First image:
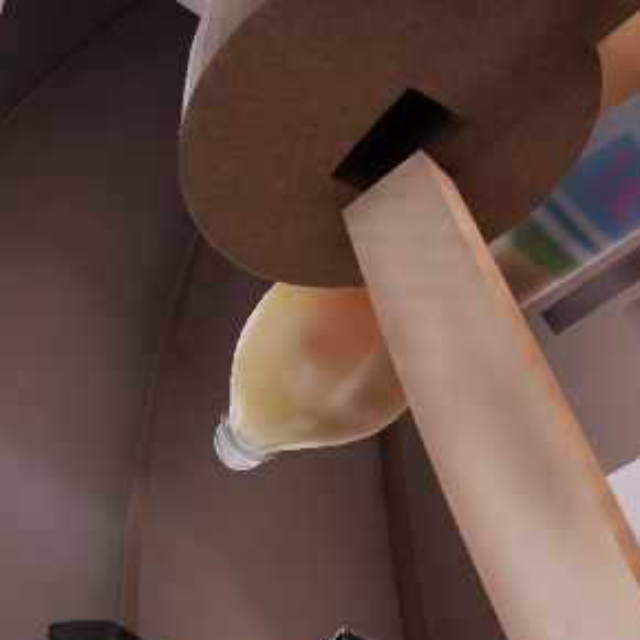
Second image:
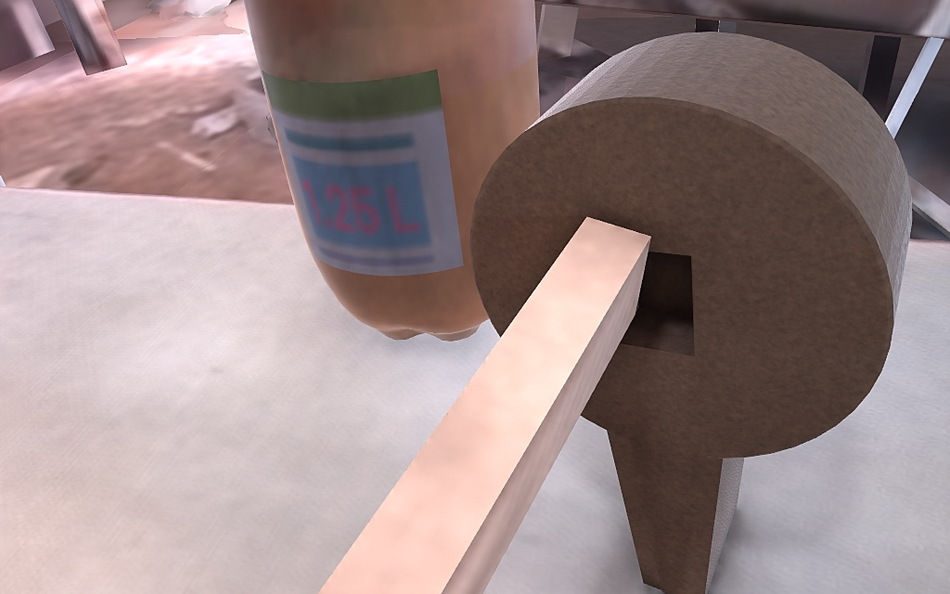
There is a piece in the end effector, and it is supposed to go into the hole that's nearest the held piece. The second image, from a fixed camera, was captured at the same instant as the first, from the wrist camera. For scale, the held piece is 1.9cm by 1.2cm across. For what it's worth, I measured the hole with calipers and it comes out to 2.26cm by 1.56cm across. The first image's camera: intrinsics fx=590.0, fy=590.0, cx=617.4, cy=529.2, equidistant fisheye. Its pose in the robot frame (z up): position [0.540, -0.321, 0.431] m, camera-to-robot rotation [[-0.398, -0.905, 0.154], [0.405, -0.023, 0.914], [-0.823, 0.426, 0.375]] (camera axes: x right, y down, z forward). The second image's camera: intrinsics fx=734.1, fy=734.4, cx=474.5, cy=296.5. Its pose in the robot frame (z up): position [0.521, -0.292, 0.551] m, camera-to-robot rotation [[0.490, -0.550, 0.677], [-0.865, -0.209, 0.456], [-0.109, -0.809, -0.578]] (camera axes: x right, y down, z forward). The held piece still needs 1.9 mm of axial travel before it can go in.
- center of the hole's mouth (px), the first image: [399, 148]
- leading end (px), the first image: [398, 195]
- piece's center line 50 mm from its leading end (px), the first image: [486, 397]
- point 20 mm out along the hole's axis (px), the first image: [423, 217]
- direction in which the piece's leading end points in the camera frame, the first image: [-0.44, -0.88, 0.18]
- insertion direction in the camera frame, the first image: [-0.40, -0.90, 0.15]
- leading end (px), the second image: [611, 267]
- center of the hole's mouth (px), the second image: [651, 302]
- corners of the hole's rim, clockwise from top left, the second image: [607, 246], [691, 255], [694, 356], [617, 342]
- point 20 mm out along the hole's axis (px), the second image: [613, 367]
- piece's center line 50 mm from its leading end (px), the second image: [486, 468]
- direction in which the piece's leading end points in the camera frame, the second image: [0.48, -0.60, 0.65]
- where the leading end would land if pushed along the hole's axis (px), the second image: [615, 261]
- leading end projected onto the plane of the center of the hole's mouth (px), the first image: [396, 189]
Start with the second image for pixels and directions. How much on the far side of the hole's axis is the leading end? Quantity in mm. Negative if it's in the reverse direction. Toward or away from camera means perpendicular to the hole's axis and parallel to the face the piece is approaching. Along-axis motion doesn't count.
-4
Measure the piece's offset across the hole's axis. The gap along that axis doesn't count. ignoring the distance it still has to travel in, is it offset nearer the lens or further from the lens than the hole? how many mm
nearer the lens, 4 mm
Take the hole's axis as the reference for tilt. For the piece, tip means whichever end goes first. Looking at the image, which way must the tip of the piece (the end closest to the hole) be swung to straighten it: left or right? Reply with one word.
right
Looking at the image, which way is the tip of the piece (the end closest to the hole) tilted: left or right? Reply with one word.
left
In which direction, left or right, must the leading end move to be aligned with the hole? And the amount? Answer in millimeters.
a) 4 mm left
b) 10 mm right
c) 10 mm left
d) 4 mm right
b
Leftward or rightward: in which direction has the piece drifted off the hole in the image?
Leftward
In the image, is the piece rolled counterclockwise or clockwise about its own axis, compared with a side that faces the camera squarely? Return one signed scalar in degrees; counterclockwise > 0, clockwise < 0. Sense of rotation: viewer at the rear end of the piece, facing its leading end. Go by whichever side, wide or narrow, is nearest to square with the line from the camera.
17
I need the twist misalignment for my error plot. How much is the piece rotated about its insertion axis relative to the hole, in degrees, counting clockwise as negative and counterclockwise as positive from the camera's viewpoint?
-14°
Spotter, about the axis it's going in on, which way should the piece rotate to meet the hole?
Counterclockwise
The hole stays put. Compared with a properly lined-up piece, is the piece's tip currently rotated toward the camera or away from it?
The tip is rotated 3° toward the camera.
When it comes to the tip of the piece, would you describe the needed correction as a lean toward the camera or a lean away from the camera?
Away
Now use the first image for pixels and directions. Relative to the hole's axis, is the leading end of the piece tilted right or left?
left
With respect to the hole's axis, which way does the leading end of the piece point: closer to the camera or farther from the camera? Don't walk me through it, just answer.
farther
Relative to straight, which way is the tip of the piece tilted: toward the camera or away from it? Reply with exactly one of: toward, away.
away
